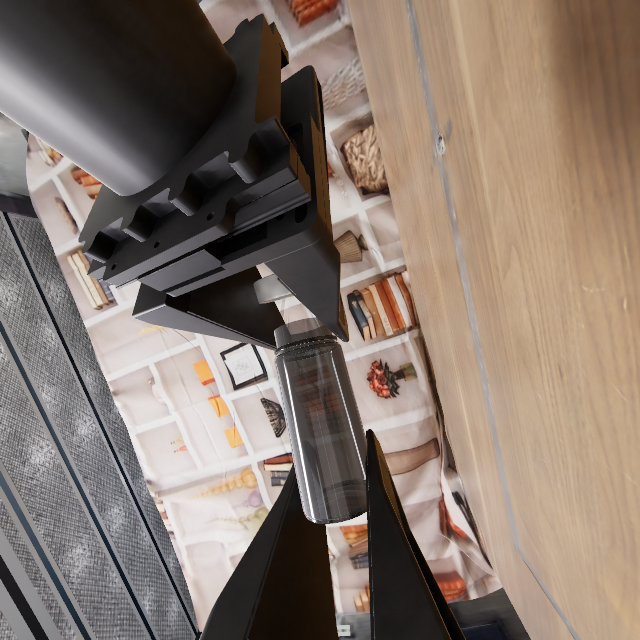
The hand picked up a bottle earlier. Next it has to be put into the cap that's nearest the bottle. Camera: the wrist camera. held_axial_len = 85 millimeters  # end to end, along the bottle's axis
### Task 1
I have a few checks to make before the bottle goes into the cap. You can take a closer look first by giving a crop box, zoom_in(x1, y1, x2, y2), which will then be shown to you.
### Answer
zoom_in(130, 220, 460, 550)
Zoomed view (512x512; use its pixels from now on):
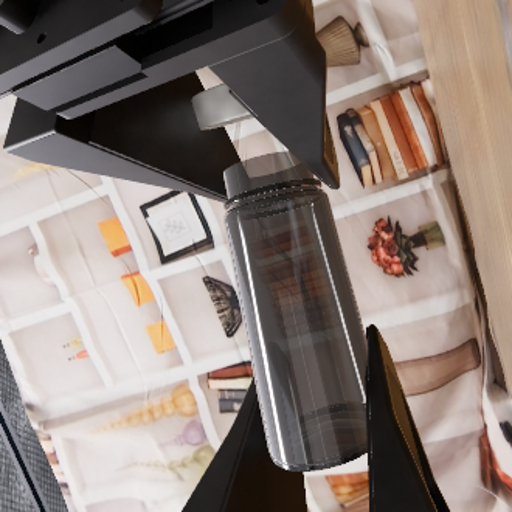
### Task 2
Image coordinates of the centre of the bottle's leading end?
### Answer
(266, 165)
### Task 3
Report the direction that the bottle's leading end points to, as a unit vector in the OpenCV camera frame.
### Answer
[-0.24, -0.94, 0.24]
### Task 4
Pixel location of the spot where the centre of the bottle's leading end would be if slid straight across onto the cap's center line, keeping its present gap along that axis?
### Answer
(266, 165)
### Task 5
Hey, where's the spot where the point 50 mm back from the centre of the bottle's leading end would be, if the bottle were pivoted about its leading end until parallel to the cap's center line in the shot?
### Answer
(306, 298)
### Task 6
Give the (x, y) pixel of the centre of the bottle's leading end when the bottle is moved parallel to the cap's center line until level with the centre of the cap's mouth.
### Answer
(251, 116)
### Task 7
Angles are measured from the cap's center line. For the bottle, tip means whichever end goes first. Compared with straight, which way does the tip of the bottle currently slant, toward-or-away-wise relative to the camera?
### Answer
Away from the camera
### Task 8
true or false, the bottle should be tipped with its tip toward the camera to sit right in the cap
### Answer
true
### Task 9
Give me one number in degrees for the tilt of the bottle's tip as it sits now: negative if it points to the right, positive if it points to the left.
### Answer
-3.4°
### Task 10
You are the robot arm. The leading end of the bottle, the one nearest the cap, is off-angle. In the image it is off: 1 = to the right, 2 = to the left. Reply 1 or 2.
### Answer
1
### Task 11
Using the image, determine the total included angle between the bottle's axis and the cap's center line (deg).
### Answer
18.4 deg
